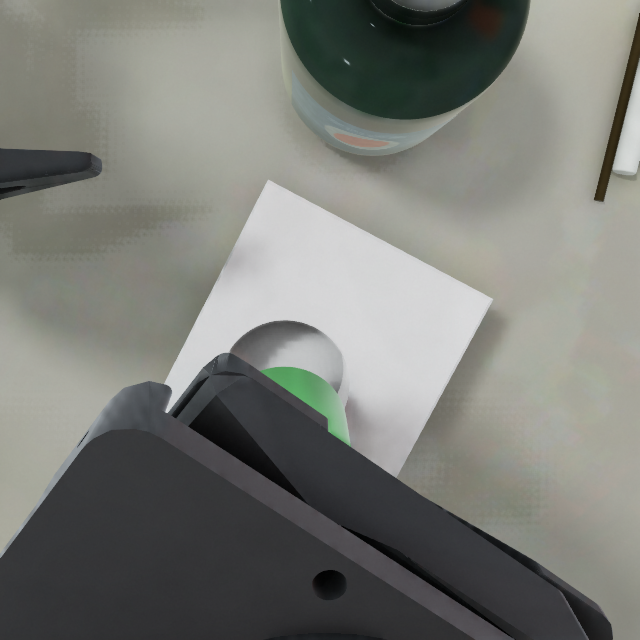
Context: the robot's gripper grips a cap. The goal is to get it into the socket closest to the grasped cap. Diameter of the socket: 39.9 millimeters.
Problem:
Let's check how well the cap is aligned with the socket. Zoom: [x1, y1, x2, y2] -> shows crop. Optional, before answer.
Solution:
[90, 280, 400, 590]
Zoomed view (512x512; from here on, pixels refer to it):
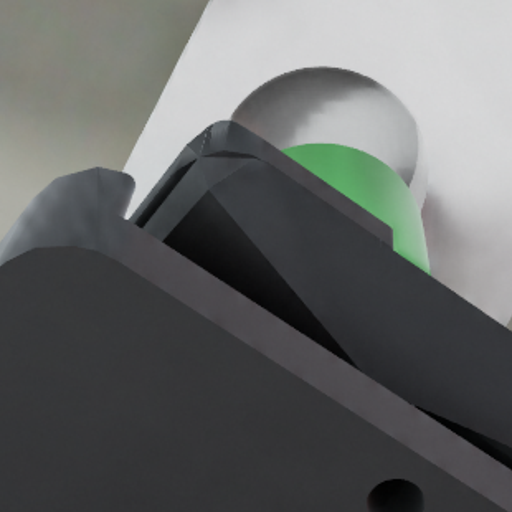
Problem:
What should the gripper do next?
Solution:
Swing the cap's rear end 12 degrees up in the image, pivoting on its leading end. Shift the cap 0.95 cm up in the image. Then guide it straight in.
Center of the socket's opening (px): [321, 173]
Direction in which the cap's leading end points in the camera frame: [-0.04, -0.31, 0.95]
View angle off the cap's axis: 26 degrees
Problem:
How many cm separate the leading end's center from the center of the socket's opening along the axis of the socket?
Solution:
Unclear when looking along the axis: about 0.30 to 2.70 cm. A side view would settle it.
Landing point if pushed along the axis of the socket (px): [321, 223]
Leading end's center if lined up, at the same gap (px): [321, 184]
